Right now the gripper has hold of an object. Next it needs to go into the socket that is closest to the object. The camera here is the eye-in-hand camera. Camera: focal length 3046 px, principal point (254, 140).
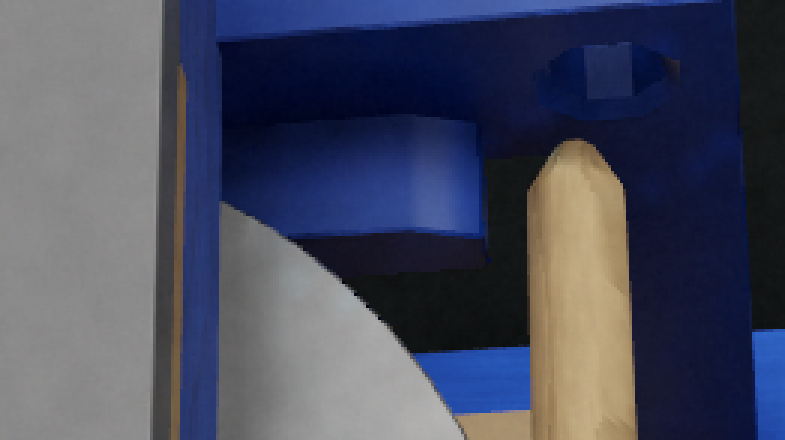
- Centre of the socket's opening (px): (608, 81)
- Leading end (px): (575, 151)
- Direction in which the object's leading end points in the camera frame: [0.05, -0.72, 0.69]
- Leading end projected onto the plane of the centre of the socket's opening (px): (573, 124)
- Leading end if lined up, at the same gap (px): (609, 108)
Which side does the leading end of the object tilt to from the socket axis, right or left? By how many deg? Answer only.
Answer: Right, 1°
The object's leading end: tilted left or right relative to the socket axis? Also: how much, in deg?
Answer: Right, 1°
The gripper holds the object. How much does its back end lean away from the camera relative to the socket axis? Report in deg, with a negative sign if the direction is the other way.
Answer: -14
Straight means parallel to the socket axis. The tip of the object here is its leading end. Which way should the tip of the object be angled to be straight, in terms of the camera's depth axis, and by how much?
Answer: Toward the camera, 14°
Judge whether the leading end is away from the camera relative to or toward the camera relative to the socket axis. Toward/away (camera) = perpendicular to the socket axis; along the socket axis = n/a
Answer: Away
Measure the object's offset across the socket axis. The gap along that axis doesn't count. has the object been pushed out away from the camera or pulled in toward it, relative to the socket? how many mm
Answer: pushed out away from the camera, 6.9 mm
